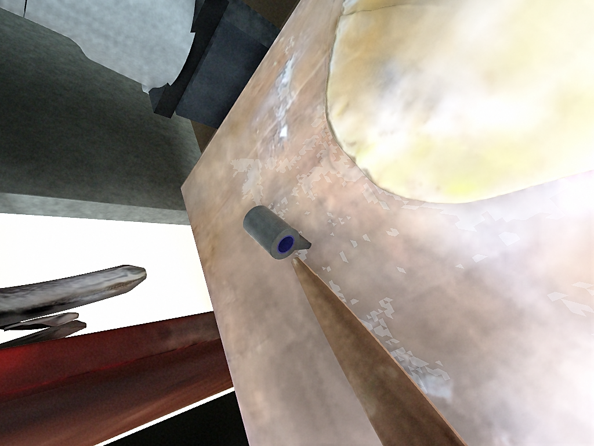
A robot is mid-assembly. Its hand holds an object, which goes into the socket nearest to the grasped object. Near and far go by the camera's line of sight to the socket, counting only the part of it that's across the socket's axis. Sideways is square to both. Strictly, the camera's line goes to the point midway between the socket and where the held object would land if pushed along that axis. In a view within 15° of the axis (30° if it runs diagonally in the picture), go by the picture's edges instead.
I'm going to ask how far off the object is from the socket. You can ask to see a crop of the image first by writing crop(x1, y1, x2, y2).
crop(250, 200, 350, 300)
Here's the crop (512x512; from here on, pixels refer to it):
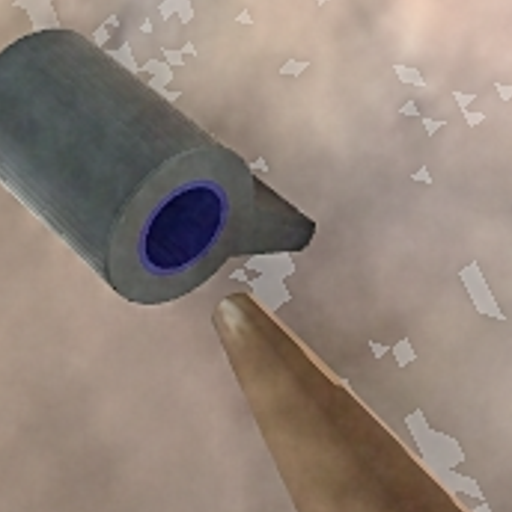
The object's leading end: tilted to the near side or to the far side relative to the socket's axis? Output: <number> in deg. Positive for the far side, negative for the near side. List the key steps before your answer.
If it were straight, the object would be seen about 55° from end-on
It's seen about 51° from end-on
Its back end leans 55 - 51 = 4° to the near side, so its leading end points to the far side
=> 4
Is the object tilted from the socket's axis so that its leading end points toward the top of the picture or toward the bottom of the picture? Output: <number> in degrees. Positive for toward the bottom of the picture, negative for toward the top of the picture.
-11
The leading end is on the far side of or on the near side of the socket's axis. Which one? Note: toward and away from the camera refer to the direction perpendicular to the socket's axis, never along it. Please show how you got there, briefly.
Leading end at [230, 305], socket at [184, 228]
Gap along the axis ≈ 12.1 mm
Pushed straight in, it lands at [174, 255]
Its miss has a component of 10.4 px to the far side
Scale that way ≈ 4.69 px/mm
Offset = 10.4 / 4.69 = 2.2 mm
=> far side
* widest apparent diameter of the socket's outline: 95 px
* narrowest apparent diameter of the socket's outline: 59 px
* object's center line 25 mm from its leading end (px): [327, 445]
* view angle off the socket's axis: 52°
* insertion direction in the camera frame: [-0.62, -0.47, 0.63]
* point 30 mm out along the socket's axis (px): [336, 358]
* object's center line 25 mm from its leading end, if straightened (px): [364, 422]
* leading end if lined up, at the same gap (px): [241, 277]
